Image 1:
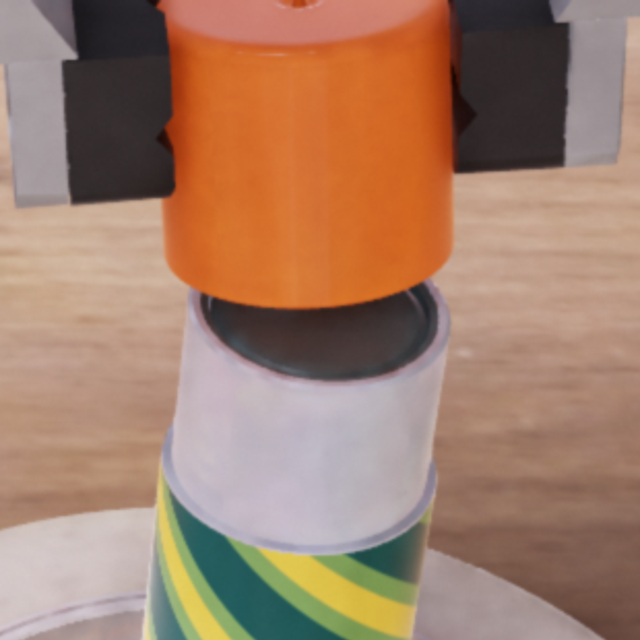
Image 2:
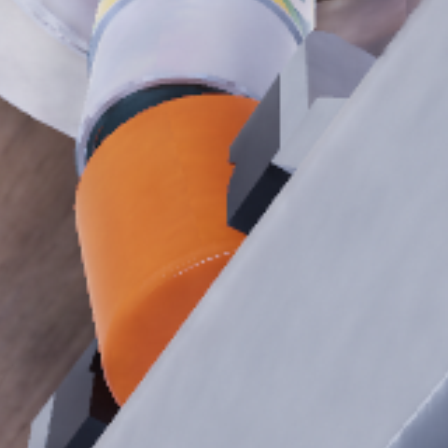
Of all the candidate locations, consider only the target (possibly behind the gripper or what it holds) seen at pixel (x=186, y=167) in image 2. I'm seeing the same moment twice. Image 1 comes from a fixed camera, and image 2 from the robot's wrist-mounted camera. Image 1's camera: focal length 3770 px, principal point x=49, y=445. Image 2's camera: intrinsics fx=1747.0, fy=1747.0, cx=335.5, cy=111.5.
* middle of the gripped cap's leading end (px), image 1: x=308, y=246
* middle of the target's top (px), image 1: x=319, y=306
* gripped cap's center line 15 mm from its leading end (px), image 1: x=302, y=94
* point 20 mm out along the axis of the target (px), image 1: x=343, y=127
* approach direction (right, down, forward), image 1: [-0.06, 0.77, 0.63]
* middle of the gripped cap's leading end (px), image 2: x=201, y=197
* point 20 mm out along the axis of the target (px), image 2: x=170, y=287
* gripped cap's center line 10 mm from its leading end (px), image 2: x=217, y=257
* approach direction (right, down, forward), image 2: [0.01, -0.57, 0.82]
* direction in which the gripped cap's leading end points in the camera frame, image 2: [-0.23, -0.57, 0.79]
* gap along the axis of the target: 5.8 mm
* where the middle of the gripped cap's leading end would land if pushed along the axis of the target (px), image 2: x=205, y=164
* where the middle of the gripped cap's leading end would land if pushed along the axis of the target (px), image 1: x=302, y=297
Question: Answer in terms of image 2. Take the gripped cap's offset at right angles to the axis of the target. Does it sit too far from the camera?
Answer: No.
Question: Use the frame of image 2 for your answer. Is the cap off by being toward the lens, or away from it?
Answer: Toward the lens, 0.8 mm.
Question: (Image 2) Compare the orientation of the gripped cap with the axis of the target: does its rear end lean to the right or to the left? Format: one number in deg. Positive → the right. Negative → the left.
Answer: 14
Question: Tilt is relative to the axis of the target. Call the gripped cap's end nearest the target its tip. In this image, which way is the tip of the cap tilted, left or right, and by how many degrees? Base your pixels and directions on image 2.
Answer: Left, 14 degrees
